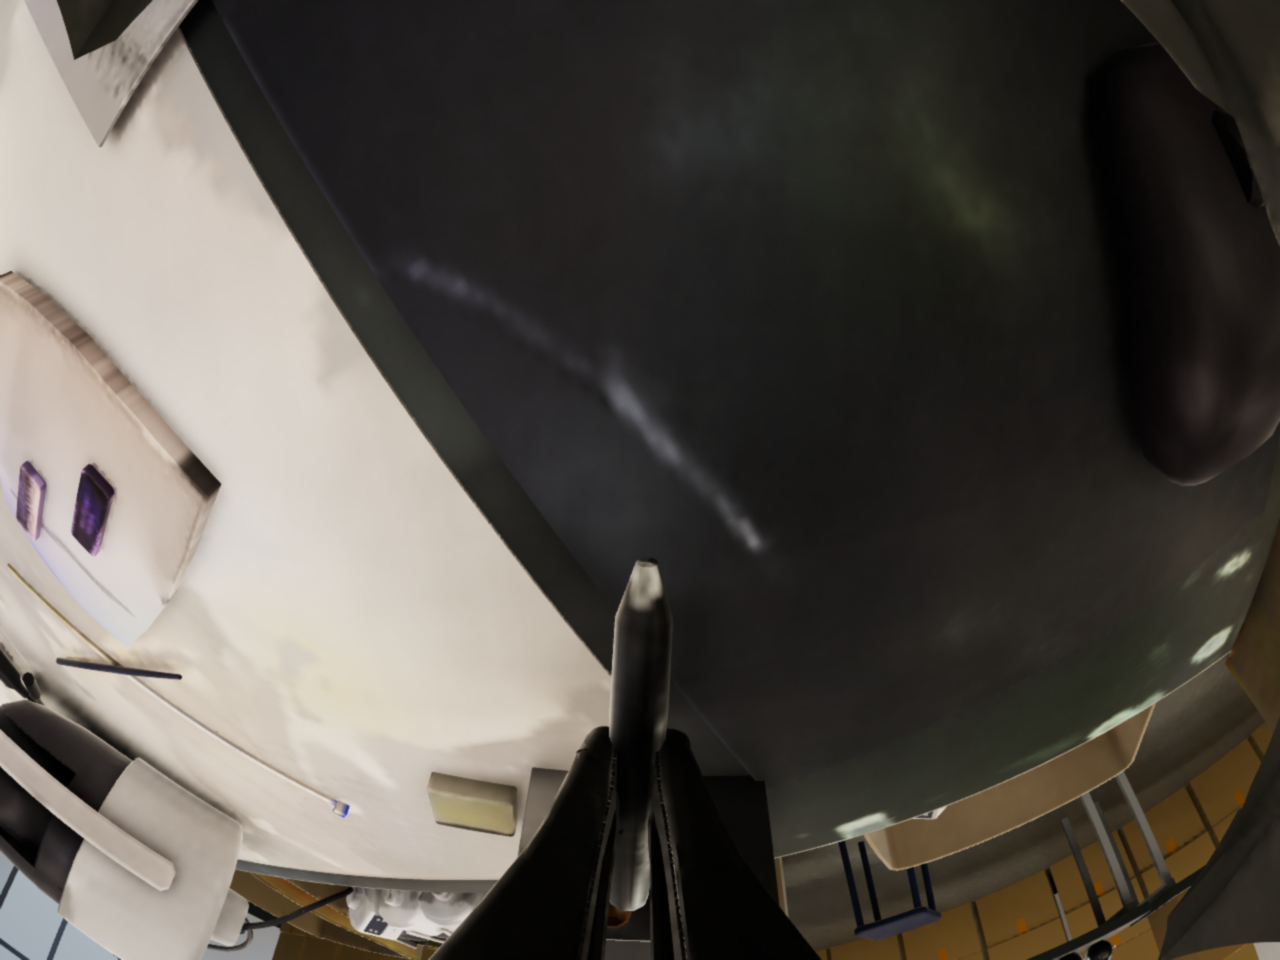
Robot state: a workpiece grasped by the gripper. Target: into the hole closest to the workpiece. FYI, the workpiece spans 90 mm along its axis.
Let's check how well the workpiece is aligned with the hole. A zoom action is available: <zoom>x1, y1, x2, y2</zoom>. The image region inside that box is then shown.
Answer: <zoom>510, 750, 720, 960</zoom>
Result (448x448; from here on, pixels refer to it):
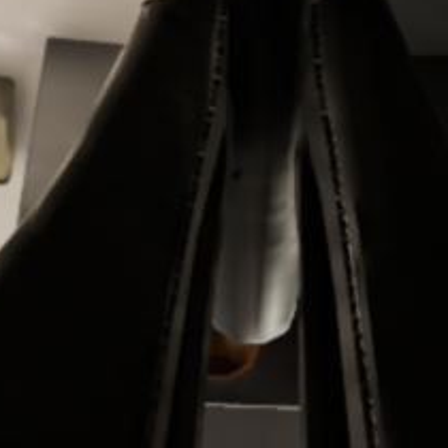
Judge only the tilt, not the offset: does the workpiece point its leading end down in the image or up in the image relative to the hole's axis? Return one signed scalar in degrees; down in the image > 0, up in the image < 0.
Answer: +11
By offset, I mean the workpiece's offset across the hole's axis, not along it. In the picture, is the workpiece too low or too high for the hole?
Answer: It's too low in the picture.
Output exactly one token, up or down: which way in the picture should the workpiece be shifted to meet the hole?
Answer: up
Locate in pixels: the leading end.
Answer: x=251, y=308
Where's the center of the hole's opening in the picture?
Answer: x=215, y=341
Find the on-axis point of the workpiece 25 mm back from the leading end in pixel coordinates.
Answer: x=258, y=192
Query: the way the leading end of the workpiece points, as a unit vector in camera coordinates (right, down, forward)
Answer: [-0.04, 0.94, 0.34]
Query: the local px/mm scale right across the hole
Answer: 7.4
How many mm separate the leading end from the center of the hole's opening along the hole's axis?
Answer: 35 mm
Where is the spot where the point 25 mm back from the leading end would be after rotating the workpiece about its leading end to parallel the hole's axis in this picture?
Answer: x=259, y=236
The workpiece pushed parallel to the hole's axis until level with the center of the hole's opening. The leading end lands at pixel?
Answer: x=243, y=377
